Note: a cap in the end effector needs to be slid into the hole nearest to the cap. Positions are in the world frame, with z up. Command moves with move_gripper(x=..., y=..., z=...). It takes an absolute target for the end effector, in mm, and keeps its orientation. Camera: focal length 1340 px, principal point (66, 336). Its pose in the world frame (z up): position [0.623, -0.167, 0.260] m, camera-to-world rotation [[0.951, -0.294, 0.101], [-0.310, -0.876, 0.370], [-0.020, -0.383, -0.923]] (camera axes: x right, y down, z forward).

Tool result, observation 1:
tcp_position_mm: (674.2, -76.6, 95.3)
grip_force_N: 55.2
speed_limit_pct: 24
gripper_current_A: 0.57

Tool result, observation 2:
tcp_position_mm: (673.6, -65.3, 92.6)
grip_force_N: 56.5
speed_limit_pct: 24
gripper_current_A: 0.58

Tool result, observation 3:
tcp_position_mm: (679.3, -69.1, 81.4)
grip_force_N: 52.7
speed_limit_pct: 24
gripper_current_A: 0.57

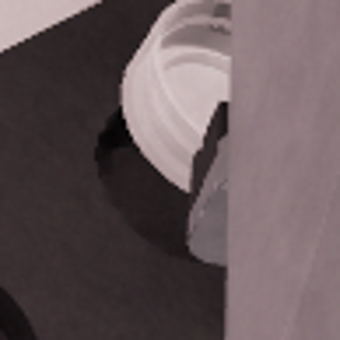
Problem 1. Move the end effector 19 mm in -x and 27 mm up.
move_gripper(x=660.3, y=-69.1, z=108.4)
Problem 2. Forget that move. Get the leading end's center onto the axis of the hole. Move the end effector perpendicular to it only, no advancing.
move_gripper(x=681.3, y=-70.7, z=80.4)
